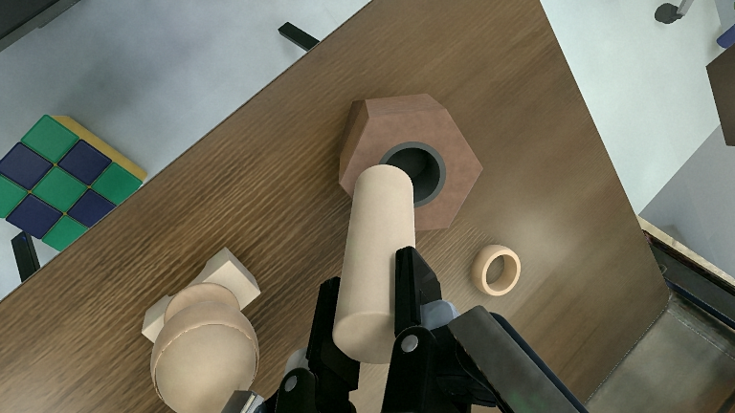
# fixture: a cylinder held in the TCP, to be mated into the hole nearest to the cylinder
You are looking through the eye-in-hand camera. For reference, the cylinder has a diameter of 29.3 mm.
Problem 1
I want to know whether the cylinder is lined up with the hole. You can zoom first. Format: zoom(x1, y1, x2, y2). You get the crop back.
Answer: zoom(270, 80, 550, 360)
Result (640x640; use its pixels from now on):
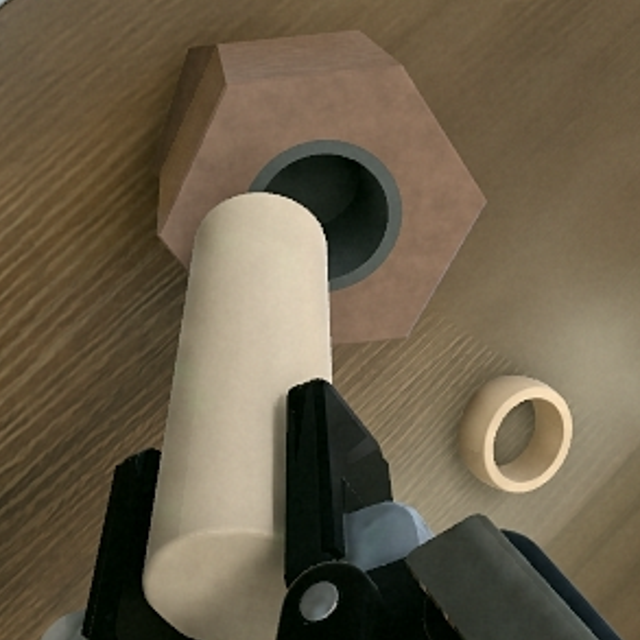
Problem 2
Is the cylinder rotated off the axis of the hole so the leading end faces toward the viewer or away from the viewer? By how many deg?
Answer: Toward, 12°
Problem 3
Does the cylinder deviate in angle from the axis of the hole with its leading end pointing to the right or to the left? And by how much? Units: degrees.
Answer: Right, 10°
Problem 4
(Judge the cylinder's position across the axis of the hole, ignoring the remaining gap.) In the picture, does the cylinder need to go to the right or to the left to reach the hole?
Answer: It needs to go to the right.
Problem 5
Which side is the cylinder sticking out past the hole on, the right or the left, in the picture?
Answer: left
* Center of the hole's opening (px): (322, 218)
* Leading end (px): (260, 247)
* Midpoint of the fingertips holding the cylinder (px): (245, 451)
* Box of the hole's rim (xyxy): [256, 154, 388, 279]
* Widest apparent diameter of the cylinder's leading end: 132 px
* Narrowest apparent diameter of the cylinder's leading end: 108 px
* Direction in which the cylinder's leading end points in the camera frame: [0.06, -0.60, 0.79]
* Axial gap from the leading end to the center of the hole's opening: 15.2 mm
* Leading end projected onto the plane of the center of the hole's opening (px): (255, 224)
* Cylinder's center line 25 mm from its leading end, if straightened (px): (270, 291)
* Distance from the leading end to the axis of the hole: 16.0 mm
